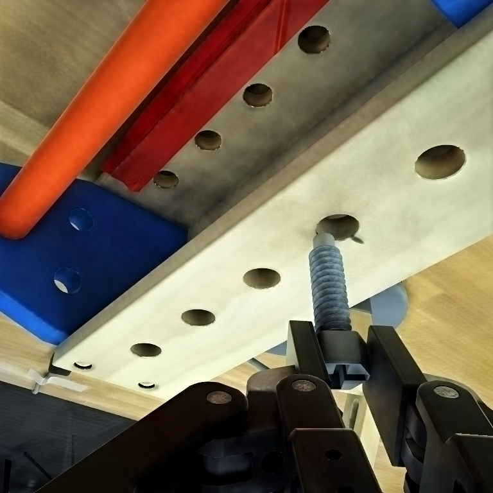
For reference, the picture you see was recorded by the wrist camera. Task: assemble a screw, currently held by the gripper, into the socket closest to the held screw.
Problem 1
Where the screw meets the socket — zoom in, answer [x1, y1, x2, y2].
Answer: [210, 180, 410, 380]
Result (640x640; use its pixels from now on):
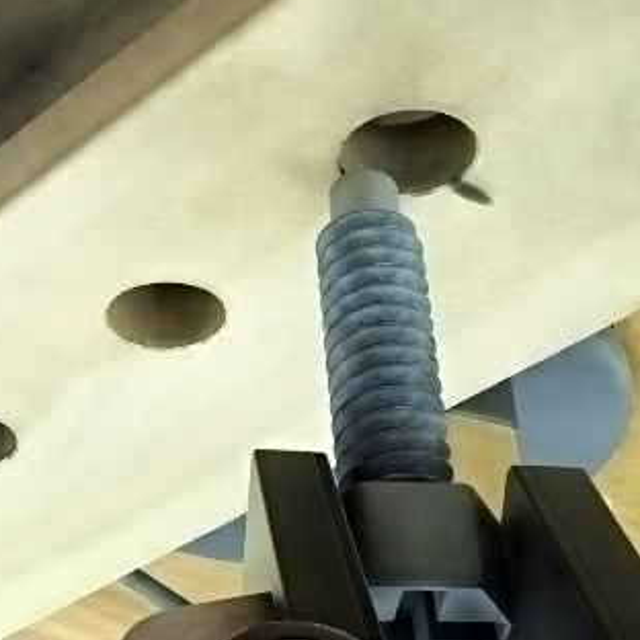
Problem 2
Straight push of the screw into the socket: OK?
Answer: Not yet. Tilt the screw's back end 2 degrees away from the viewer, pivoting on its leading end. Move the screw 5 mm to the right and 2 mm toward the viewer. Then push it straight in.
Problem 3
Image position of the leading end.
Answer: [362, 188]
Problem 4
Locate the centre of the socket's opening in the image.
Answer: [408, 155]
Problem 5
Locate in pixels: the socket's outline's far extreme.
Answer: [412, 195]
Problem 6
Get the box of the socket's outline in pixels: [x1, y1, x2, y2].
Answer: [340, 111, 476, 196]
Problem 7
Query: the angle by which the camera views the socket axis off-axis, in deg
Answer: 52
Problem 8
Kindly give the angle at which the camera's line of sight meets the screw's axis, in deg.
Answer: 51
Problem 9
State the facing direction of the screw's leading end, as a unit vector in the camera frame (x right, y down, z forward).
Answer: [0.00, -0.78, 0.63]
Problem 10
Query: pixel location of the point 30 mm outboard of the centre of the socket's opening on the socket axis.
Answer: [437, 397]
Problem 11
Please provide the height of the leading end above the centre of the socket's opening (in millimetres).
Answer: 2
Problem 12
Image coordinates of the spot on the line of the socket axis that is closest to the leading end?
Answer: [410, 173]
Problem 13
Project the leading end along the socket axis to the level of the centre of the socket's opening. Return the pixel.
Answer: [360, 170]
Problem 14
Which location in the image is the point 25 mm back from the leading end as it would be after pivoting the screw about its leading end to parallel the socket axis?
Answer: [382, 389]
